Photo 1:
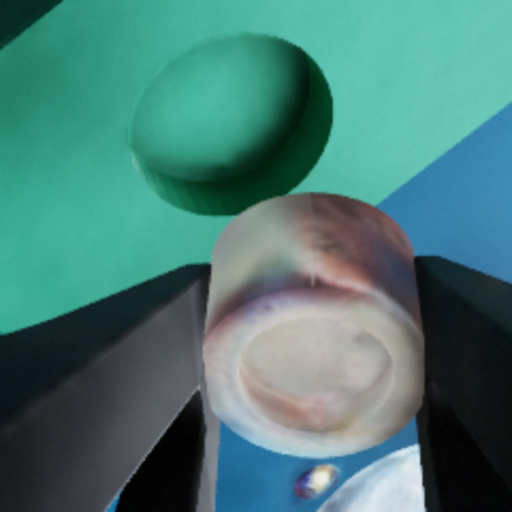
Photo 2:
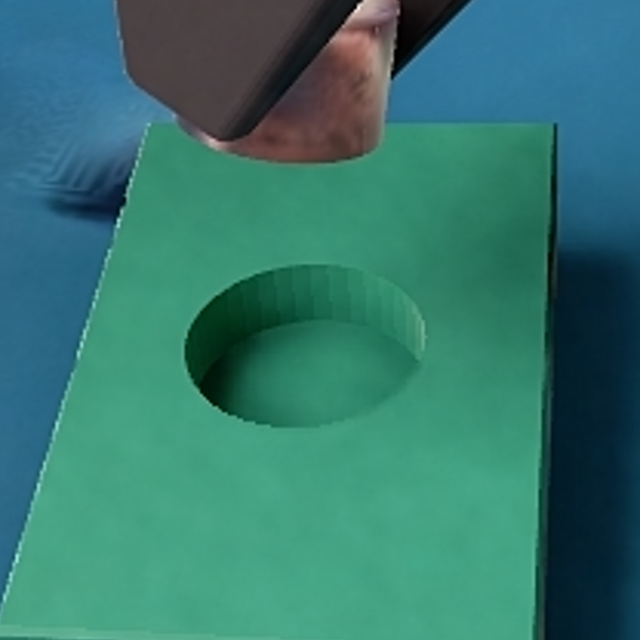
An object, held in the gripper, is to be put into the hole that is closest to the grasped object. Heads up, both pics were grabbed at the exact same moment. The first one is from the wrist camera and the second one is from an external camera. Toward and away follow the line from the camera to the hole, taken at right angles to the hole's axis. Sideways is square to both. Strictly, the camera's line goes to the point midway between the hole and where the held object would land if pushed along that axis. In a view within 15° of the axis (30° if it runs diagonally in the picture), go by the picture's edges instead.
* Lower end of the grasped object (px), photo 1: (313, 273)
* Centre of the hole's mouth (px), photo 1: (234, 130)
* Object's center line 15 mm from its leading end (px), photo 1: (314, 378)
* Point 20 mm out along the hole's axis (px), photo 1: (284, 215)
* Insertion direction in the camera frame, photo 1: [-0.39, -0.56, 0.73]
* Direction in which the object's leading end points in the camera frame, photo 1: [-0.05, -0.61, 0.79]
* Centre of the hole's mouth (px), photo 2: (304, 341)
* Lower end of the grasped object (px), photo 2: (278, 124)
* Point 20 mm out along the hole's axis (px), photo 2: (288, 205)
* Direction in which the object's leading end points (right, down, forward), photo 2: [-0.12, 0.90, 0.43]
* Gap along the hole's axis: 30.4 mm
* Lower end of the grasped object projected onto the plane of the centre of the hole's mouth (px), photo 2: (303, 338)
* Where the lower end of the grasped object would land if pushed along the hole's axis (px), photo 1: (232, 132)
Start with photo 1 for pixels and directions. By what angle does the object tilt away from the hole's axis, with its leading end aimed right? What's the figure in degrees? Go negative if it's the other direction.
19
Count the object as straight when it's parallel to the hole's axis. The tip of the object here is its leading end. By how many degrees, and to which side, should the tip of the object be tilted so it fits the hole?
19° to the left
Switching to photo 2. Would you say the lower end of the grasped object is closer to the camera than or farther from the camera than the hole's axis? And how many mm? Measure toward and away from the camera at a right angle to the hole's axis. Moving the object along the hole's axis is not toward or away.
Farther, 0.4 mm
